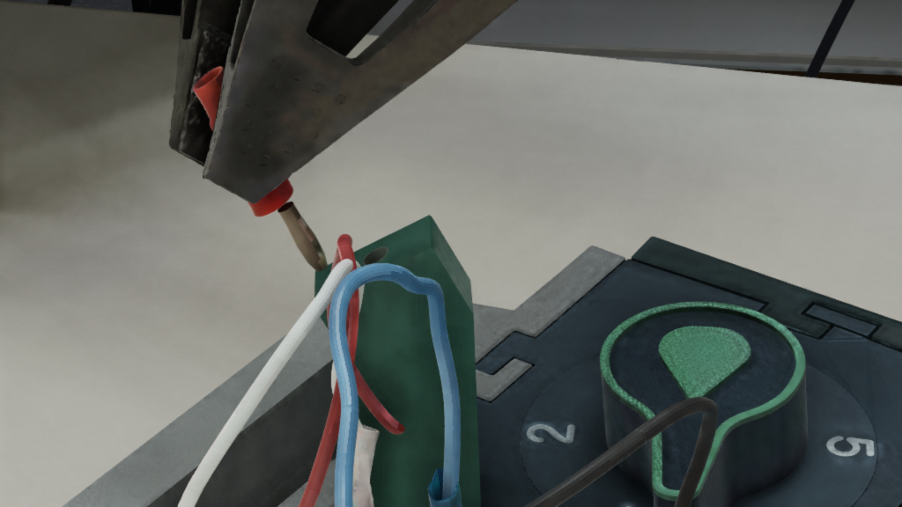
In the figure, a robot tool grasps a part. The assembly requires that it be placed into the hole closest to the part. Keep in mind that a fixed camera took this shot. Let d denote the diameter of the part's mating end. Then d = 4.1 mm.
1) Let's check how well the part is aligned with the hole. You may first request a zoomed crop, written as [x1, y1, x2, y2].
[230, 180, 430, 380]
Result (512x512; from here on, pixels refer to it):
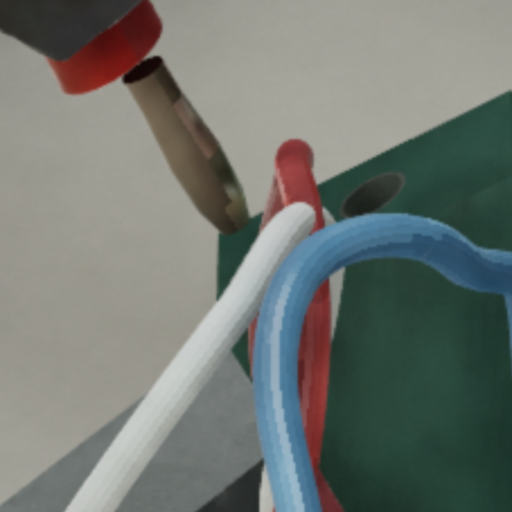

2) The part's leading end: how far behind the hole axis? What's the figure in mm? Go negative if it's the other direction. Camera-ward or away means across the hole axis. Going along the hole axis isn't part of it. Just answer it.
-1.5

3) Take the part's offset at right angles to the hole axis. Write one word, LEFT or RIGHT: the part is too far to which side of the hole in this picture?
LEFT

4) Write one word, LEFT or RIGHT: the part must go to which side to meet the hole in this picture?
RIGHT

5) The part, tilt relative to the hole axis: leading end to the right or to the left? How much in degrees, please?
left, 3°

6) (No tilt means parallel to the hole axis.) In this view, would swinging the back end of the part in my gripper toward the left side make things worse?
No

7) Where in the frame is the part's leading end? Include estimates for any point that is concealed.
(235, 226)

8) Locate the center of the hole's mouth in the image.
(372, 195)

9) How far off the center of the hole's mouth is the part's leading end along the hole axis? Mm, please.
4.5 mm

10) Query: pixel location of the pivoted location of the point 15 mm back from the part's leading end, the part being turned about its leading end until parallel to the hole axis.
(135, 69)

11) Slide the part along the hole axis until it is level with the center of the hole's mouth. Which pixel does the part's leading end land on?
(265, 272)
